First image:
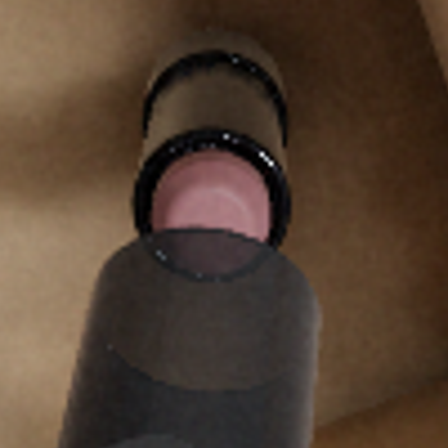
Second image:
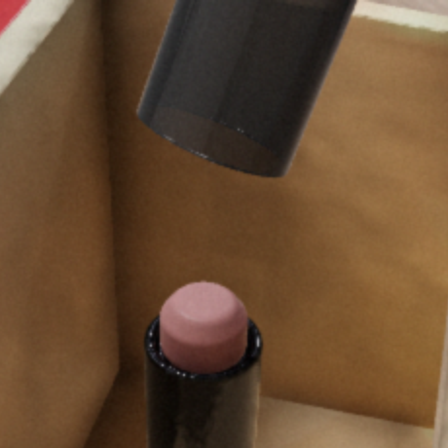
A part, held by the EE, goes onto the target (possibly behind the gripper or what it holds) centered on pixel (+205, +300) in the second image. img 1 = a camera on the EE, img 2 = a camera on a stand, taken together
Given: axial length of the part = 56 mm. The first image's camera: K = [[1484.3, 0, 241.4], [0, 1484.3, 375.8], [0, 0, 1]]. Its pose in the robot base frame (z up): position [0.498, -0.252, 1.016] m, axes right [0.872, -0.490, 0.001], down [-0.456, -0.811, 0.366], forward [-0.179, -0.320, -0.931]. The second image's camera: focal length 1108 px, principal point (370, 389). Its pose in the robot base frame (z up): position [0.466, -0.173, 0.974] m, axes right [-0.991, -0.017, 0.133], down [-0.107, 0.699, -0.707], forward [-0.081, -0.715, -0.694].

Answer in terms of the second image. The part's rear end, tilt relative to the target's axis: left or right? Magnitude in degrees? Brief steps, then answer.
Leading end at (213, 141)
10 mm back along its center line: (244, 59)
If it were straight, that would be at (216, 62)
The difference has a component of 27.8 px right
At about 9.05 px/mm, that's 27.8 / 9.05 = 3.1 mm
Its rear end leans asin(3.1 / 10) = 18° that way, so its leading end points left
=> Right, 18 degrees
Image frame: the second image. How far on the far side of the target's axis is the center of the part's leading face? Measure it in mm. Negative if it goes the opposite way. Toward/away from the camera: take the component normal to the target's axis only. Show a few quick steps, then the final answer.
The second image: leading end at (213, 141), target at (205, 300)
The first image: leading end at (205, 314), target at (210, 226)
Let g be the gap along the axis, d the offset away from the second image's camera, and s the offset to the right in the second image
s ≈ 0.3 mm
In the second image it looks 18.5 mm out along the axis: 0.76 g + 0.65 d = 18.5
In the first image it looks 0.1 mm across the axis (right is positive): 0.63 d - 0.78 s = 0.1
Solving: g = 23.9 mm, d = 0.5 mm
=> 0.5
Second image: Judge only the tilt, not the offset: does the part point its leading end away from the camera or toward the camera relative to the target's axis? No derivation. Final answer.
Toward
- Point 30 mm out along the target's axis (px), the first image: (202, 333)
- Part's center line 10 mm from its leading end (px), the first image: (191, 404)
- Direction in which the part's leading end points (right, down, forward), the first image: [0.09, -0.71, 0.69]
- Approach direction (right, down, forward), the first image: [0.00, -0.37, 0.93]
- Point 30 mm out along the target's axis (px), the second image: (212, 96)
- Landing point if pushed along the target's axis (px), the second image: (207, 297)
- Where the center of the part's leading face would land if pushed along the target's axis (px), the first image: (210, 232)
